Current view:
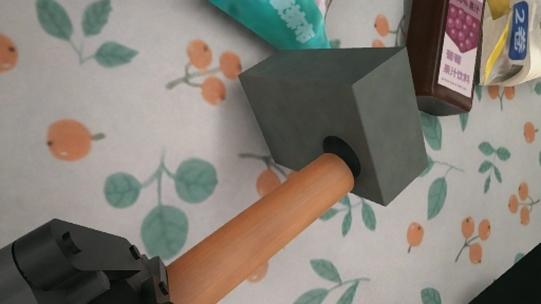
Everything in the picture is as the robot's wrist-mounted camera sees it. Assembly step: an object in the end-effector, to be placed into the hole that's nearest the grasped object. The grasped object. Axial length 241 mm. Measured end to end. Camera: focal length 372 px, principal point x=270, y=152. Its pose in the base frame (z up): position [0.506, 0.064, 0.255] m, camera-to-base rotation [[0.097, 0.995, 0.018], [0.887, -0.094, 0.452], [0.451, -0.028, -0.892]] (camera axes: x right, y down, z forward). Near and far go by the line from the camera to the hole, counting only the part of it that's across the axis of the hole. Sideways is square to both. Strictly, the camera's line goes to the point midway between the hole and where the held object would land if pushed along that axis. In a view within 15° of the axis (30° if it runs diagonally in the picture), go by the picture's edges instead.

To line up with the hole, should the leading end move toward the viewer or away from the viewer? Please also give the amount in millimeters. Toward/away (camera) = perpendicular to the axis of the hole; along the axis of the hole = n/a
9 mm toward
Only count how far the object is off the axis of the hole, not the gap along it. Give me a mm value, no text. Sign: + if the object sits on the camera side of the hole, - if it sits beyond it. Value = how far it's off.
-9
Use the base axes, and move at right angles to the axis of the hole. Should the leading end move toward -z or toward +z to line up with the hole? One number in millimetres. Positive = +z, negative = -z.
+6
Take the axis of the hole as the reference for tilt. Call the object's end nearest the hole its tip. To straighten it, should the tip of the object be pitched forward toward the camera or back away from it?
The tip should be pitched forward toward the camera.
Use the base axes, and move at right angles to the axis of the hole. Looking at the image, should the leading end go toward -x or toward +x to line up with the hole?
-x
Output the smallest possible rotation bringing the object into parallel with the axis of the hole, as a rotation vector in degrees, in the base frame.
[1, 1, 2]
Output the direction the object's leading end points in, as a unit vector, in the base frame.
[-0.42, 0.91, -0.02]
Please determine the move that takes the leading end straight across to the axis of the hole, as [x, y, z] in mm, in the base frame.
[-7.1, -3.7, 6.1]
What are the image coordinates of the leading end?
x=337, y=171
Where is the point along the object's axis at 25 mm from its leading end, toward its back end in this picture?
x=306, y=195
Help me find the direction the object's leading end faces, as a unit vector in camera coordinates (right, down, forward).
[0.76, -0.50, 0.42]
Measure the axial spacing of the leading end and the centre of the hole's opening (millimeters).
3
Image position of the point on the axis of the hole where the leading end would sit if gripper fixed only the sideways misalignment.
x=338, y=159
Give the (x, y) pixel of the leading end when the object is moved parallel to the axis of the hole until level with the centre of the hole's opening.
x=341, y=169
